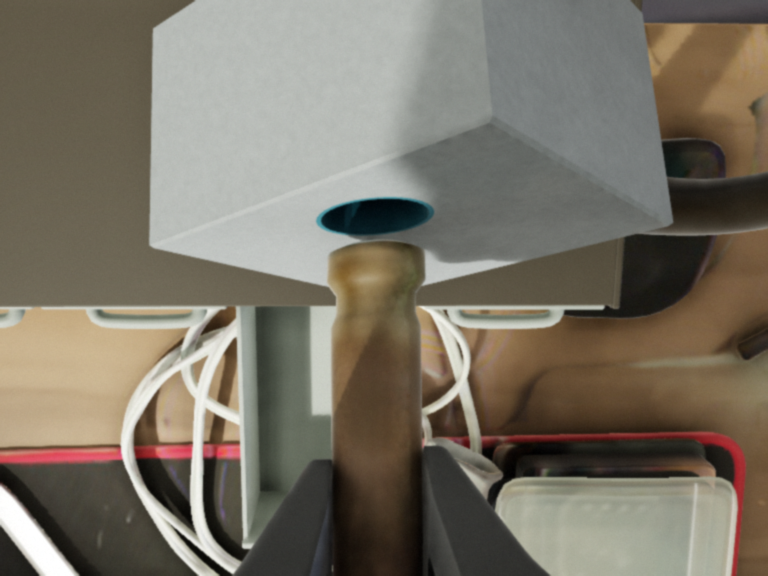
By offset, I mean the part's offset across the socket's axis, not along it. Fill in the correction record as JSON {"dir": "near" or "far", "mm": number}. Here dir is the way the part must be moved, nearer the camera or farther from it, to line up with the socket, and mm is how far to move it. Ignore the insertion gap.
{"dir": "near", "mm": 2.9}
